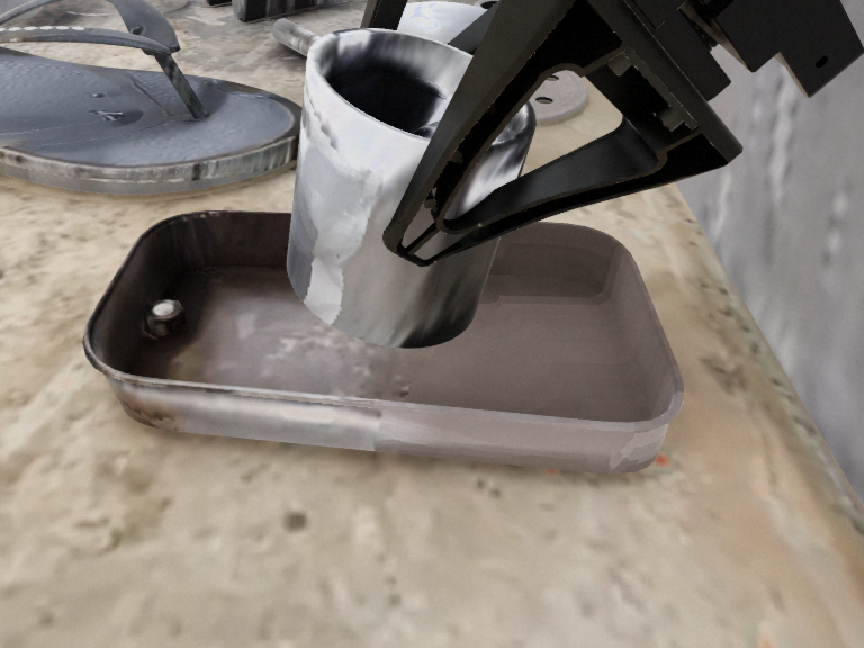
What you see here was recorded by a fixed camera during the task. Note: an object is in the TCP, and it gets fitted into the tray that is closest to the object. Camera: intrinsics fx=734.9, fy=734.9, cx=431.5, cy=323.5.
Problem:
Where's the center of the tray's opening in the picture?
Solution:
(383, 298)

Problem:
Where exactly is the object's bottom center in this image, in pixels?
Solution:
(383, 281)

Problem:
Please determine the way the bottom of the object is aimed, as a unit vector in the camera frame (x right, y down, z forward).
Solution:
[-0.26, 0.69, 0.68]

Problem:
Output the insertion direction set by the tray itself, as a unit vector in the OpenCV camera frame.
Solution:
[-0.04, 0.77, 0.63]

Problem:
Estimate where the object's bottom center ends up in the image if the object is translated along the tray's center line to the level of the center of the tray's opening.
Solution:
(383, 298)

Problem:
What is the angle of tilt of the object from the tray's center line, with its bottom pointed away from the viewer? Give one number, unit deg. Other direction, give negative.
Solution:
6.0

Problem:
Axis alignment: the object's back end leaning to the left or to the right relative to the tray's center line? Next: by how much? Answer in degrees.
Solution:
right, 12.6°

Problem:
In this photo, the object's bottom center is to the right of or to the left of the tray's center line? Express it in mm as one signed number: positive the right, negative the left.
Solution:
-0.2

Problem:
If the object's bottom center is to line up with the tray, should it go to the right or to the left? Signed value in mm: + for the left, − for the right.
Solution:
-0.2
